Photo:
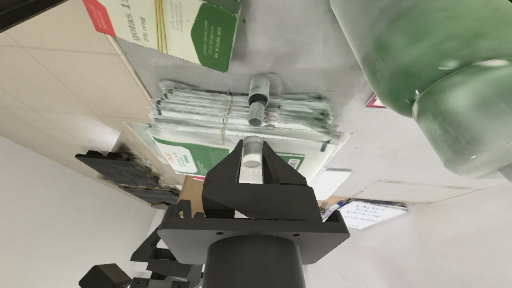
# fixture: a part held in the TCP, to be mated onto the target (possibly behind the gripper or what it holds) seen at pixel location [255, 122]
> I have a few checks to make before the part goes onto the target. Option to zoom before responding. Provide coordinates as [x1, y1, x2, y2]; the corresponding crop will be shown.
[200, 90, 300, 190]
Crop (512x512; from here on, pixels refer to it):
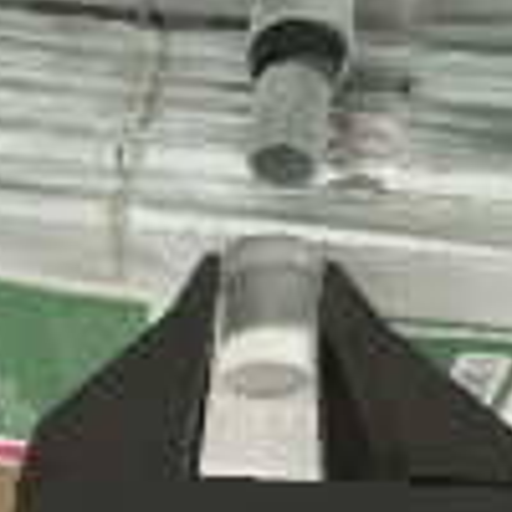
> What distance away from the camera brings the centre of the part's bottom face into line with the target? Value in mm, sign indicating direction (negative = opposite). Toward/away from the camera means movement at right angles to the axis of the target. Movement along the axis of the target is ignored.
-9.6
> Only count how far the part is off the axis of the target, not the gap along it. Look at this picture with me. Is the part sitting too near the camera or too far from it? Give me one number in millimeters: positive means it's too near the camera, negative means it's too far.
-9.6 mm
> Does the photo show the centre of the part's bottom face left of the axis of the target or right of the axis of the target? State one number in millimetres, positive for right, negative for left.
-0.1
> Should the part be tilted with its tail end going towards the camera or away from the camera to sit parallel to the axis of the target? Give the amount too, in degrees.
0°
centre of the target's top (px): [283, 164]
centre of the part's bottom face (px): [273, 258]
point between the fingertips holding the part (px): [269, 278]
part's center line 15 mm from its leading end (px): [269, 318]
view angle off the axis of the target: 49°
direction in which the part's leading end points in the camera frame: [0.04, -0.83, 0.55]
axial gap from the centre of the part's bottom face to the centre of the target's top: 18.6 mm
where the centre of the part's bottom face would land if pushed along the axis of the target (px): [280, 192]
